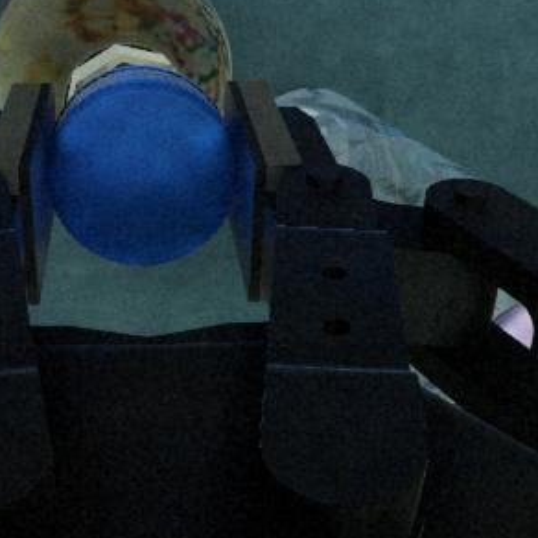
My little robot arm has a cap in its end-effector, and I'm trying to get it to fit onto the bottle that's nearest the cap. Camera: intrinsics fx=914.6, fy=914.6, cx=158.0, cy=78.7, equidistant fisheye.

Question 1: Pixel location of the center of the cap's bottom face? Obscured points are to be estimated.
(140, 153)
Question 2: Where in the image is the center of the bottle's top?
(132, 121)
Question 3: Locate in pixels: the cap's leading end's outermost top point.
(139, 64)
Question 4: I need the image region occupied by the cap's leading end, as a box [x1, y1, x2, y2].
[50, 64, 228, 239]
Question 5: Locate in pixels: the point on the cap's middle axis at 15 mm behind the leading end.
(142, 172)
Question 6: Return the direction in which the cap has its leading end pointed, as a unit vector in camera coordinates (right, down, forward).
[-0.04, -0.12, 0.99]
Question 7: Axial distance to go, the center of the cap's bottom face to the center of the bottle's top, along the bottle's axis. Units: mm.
Hard to tell from nearly end-on: roughly 7 to 24 mm. A look from the side would help.
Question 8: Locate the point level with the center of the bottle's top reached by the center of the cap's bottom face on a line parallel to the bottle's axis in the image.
(132, 136)
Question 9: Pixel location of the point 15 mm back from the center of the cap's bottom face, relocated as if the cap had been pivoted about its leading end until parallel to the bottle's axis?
(150, 177)
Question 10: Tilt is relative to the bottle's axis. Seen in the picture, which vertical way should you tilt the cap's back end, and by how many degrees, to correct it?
Down, 3°
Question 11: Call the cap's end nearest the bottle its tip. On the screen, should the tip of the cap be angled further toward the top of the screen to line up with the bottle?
Yes
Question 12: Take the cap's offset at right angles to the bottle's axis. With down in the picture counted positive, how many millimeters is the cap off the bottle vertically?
2.9 mm
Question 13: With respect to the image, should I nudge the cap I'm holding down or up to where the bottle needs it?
up
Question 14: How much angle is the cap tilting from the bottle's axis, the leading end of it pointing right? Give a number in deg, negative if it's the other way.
5
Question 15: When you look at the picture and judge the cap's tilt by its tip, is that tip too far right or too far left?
The tip is too far right.
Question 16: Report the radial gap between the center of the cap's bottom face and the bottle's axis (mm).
2.9 mm
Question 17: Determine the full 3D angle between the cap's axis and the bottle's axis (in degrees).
5°
